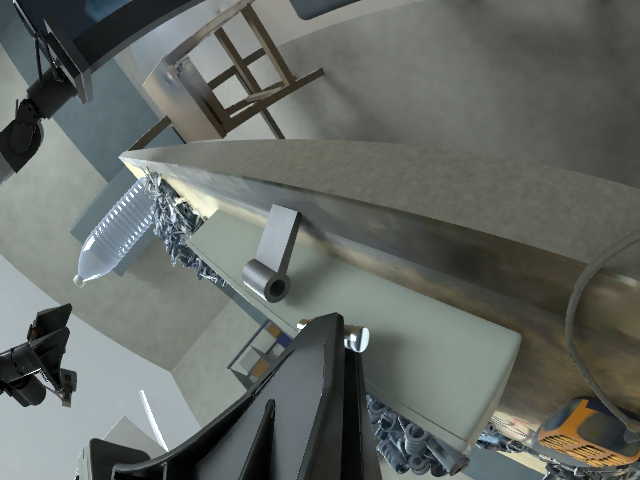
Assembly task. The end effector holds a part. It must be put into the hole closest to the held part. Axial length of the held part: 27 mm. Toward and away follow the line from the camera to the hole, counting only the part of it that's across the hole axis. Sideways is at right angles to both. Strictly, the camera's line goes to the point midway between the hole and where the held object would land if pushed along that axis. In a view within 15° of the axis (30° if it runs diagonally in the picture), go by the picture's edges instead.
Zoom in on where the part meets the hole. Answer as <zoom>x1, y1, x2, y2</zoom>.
<zoom>170, 250, 360, 440</zoom>
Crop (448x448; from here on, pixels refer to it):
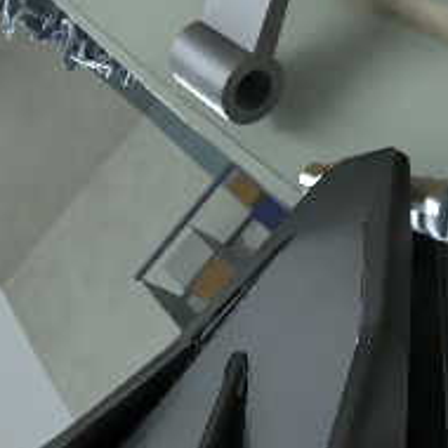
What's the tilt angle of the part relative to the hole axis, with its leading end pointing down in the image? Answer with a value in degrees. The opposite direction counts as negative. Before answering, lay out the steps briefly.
Leading end at [311, 181]
20 mm back along its center line: [414, 203]
If it were straight, that would be at [400, 244]
The difference has a component of 42.2 px up in the image
At about 6.86 px/mm, that's 42.2 / 6.86 = 6.2 mm
Its rear end leans asin(6.2 / 20) = 18° that way, so its leading end points down in the image
Final answer: 18
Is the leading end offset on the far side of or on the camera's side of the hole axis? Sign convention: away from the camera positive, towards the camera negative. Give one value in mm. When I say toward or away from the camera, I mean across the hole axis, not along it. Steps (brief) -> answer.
Leading end at [311, 181], hole at [253, 90]
Gap along the axis ≈ 26.8 mm
Pushed straight in, it lands at [219, 111]
Its miss has a component of 15.0 px towards the camera
Scale that way ≈ 3.78 px/mm
Offset = 15.0 / 3.78 = 4.0 mm
Final answer: -4.0
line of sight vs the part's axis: 49°
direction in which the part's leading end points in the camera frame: [-0.78, 0.02, 0.63]
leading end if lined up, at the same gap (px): [348, 153]
